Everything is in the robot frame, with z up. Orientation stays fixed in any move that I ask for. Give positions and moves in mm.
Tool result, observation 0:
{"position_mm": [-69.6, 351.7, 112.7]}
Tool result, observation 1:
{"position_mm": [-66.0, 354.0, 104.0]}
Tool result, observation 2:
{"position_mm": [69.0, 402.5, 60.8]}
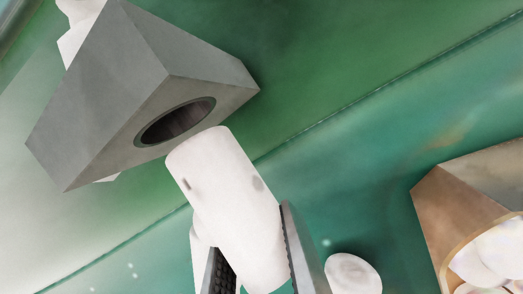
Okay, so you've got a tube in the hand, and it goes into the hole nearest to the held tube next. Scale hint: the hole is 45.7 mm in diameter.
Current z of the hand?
60.8 mm

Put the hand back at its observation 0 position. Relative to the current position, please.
[-138.6, -50.8, 51.9]
